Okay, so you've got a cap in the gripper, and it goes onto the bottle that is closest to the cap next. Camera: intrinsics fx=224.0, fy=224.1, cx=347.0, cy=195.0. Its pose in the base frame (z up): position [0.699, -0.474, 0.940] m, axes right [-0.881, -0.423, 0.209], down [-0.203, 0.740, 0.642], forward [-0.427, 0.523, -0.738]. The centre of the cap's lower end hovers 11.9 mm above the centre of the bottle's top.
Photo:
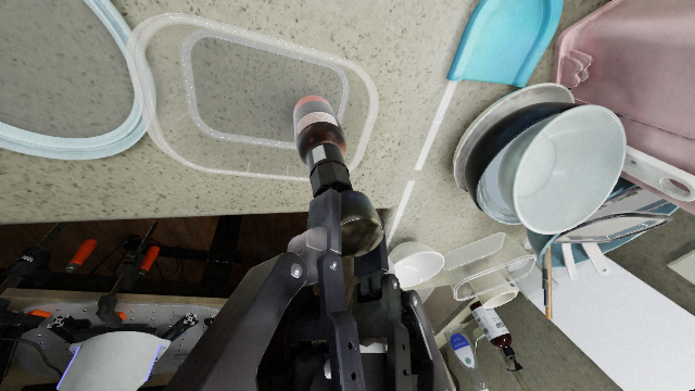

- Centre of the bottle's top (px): (334, 196)
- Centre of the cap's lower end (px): (346, 211)
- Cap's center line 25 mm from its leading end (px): (357, 240)
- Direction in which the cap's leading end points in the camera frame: [-0.26, -0.59, 0.76]
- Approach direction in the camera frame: [-0.21, -0.64, 0.74]
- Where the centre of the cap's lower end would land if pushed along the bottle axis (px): (342, 199)

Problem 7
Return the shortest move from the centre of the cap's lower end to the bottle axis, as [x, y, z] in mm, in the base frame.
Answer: [6.3, -0.6, 0.0]

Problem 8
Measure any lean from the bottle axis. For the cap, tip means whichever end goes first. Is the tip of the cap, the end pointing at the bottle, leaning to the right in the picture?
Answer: No

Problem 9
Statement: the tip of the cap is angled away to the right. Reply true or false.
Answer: false

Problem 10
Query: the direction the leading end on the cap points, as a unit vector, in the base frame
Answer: [0.03, 0.07, -1.00]

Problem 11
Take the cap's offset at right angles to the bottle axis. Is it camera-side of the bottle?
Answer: No.

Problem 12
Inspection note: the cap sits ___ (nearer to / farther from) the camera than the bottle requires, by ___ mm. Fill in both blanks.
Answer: Farther from, 4 mm

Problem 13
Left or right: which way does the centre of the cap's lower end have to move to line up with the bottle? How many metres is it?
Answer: Left, 0.005 m

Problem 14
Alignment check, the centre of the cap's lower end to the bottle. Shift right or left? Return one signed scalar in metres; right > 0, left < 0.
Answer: -0.005

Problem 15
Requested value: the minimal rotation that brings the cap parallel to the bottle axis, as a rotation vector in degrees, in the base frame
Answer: [-4, 2, 0]
